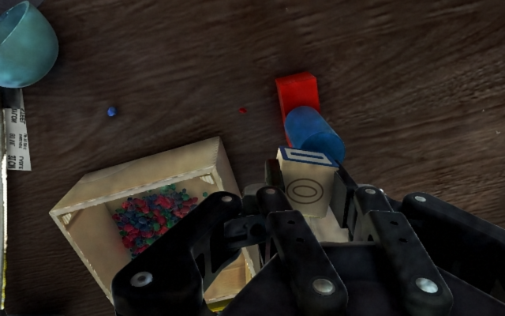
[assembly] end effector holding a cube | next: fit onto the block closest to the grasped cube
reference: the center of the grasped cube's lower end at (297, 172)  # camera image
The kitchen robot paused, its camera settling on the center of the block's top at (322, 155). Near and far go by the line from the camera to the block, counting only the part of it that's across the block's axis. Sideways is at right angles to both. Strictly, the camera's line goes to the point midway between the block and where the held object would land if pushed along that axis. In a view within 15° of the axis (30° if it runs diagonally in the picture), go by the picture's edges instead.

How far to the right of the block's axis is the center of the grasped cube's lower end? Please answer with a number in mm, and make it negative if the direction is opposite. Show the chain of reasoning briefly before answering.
Leading end at (297, 172), block at (322, 155)
Gap along the axis ≈ 4.4 mm
Pushed straight on, it lands at (296, 169)
Its miss has a component of 29.6 px to the left
Scale that way ≈ 1.64 px/mm
Offset = 29.6 / 1.64 = 18.0 mm
Answer: -18.0
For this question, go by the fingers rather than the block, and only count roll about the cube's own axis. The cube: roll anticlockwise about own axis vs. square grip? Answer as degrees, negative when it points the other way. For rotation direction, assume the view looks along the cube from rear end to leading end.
-9
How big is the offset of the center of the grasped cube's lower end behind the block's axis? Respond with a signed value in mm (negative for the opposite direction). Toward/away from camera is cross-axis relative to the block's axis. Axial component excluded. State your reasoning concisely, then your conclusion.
Leading end at (297, 172), block at (322, 155)
Gap along the axis ≈ 4.4 mm
Pushed straight on, it lands at (296, 169)
Its miss has a component of 1.4 px away from the viewer
Scale that way ≈ 1.42 px/mm
Offset = 1.4 / 1.42 = 1.0 mm
Answer: 1.0
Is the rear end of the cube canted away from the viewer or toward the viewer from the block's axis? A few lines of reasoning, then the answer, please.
Leading end at (297, 172)
20 mm back along its center line: (303, 185)
If it were straight, that would be at (304, 189)
The difference has a component of 4.0 px toward the viewer
At about 1.55 px/mm, that's 4.0 / 1.55 = 2.6 mm
Its rear end leans asin(2.6 / 20) = 7° that way, so its leading end points away from the viewer
Answer: Toward
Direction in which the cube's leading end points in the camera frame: [-0.02, -0.30, 0.95]
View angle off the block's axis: 29°
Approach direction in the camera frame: [-0.05, -0.42, 0.90]
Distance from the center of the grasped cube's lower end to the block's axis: 18.1 mm
